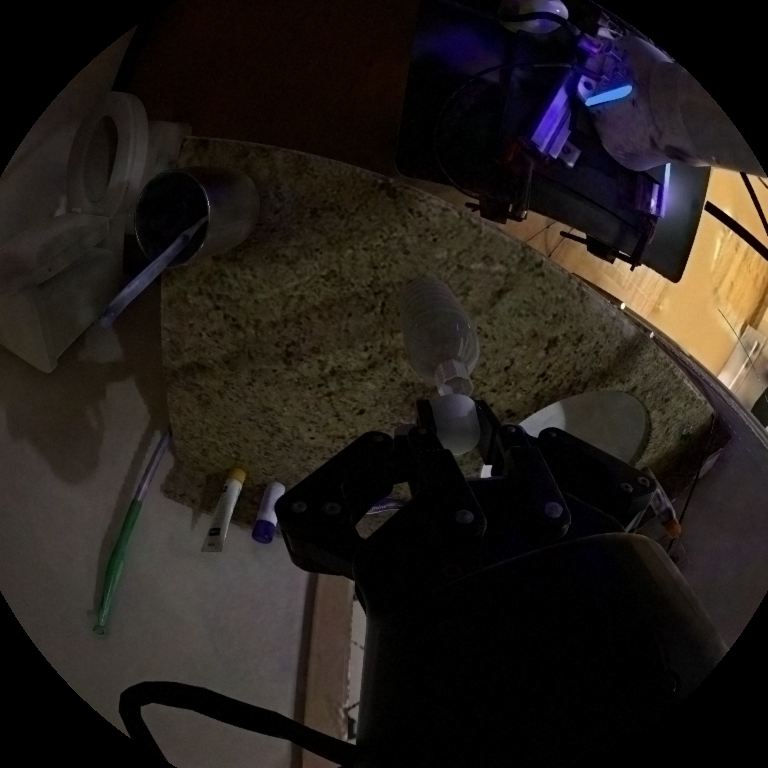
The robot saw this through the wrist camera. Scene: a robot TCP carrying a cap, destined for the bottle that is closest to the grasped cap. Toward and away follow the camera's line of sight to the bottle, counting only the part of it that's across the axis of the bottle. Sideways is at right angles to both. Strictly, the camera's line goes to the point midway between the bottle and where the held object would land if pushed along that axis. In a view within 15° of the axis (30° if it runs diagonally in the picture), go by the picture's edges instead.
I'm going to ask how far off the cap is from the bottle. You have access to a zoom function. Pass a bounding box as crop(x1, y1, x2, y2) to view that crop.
crop(380, 380, 500, 500)
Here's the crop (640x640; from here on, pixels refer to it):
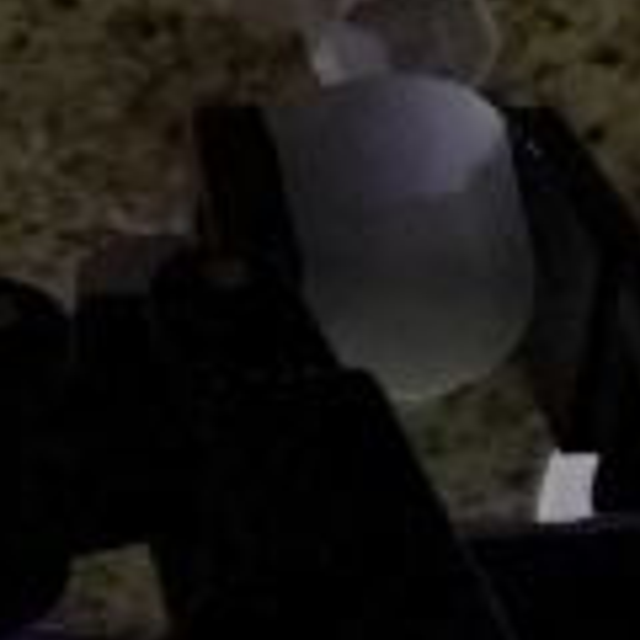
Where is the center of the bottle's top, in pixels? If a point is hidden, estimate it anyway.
[408, 52]
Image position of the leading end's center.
[378, 164]
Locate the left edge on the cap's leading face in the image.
[248, 193]
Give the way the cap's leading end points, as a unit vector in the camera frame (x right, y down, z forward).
[0.02, -0.70, 0.71]
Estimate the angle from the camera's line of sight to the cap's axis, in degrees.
51
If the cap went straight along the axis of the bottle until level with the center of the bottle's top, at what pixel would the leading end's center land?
[347, 44]
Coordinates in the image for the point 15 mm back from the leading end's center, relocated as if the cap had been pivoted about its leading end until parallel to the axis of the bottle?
[403, 261]
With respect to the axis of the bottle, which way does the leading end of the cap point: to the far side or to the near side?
Near side
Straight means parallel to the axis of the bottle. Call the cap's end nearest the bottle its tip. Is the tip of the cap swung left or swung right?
It's swung right.
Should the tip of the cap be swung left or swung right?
It should be swung left.
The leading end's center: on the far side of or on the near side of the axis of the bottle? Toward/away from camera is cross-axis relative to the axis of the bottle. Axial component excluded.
Near side
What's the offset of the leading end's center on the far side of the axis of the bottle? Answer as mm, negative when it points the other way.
-4
